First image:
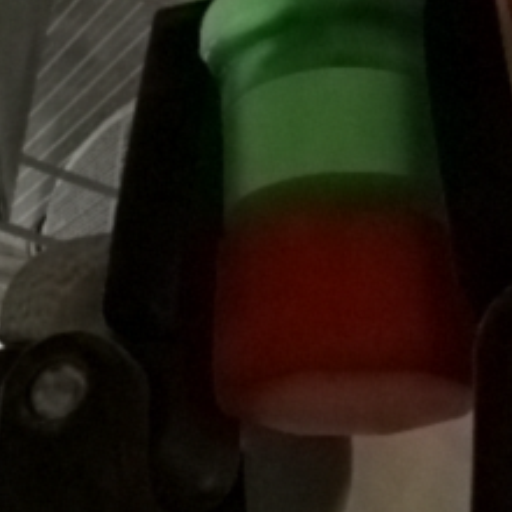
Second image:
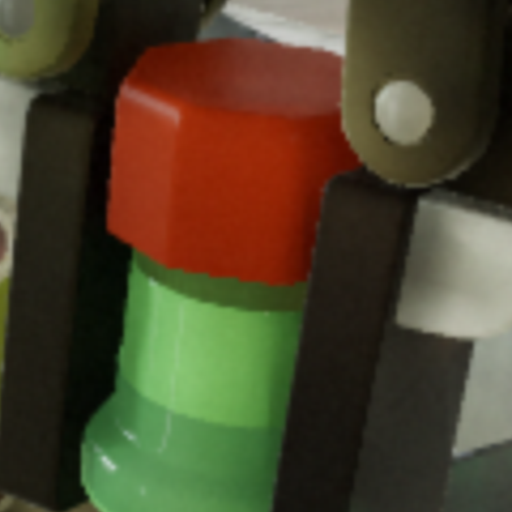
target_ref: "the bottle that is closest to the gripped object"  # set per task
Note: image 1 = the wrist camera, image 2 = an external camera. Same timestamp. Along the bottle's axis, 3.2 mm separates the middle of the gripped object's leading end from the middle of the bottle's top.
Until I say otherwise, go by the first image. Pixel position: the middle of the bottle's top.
(345, 228)

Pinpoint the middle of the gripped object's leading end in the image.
(349, 268)

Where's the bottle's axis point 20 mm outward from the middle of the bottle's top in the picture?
(354, 439)

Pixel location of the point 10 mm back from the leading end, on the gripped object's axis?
(352, 369)

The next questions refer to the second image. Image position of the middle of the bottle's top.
(257, 260)

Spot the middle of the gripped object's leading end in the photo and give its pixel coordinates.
(247, 230)

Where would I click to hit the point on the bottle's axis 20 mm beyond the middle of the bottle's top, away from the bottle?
(281, 33)

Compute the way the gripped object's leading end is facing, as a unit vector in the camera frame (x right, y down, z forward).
[-0.07, 0.85, 0.51]

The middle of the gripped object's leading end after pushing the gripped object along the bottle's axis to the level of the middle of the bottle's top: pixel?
(243, 265)

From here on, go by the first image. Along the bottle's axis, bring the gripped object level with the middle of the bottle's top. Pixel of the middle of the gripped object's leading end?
(347, 236)

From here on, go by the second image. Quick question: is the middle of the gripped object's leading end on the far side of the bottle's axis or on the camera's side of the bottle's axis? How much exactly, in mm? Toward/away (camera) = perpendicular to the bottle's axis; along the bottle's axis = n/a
Camera's side, 1.4 mm

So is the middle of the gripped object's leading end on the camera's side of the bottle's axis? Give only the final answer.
Yes

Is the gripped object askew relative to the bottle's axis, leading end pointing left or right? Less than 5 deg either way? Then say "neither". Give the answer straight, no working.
neither

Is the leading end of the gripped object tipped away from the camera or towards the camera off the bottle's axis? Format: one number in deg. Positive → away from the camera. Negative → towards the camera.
-1

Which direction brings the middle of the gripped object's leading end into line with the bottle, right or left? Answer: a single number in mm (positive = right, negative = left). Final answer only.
1.1

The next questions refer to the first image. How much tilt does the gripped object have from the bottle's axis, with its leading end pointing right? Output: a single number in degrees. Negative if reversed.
1
